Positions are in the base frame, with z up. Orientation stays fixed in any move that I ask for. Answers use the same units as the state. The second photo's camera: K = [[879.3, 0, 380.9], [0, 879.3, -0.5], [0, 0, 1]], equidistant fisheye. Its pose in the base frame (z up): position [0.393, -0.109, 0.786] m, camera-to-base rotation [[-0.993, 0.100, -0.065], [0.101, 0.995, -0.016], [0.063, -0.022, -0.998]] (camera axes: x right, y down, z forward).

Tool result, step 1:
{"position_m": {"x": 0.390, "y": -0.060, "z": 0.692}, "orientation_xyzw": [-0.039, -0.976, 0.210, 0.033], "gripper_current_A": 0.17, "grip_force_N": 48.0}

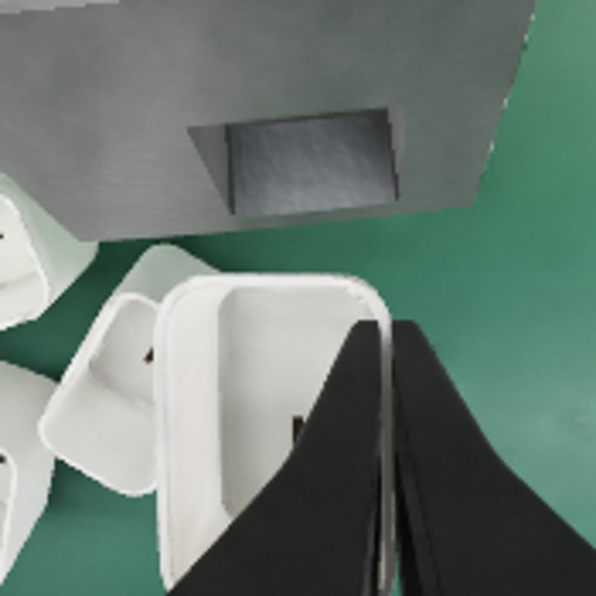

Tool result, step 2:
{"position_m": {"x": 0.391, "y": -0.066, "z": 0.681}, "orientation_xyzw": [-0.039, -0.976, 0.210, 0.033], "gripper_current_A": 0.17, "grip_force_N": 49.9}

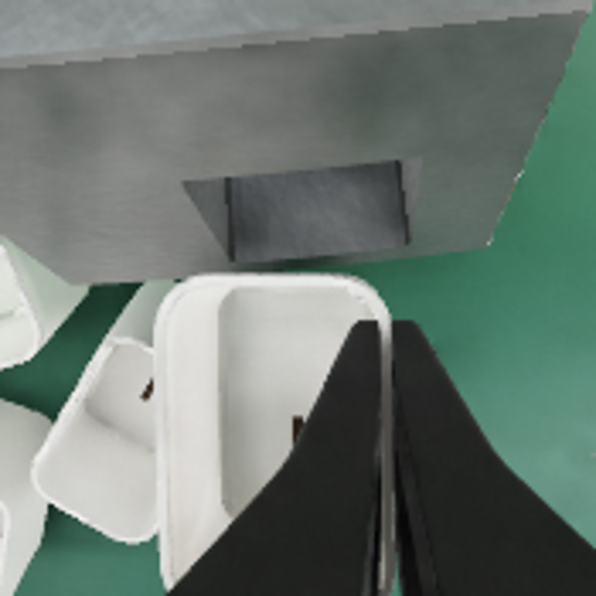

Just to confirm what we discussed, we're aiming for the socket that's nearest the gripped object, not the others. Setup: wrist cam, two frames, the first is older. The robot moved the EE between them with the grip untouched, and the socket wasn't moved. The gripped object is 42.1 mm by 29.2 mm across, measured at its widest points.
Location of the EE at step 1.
{"x": 0.390, "y": -0.060, "z": 0.692}
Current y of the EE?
-0.066
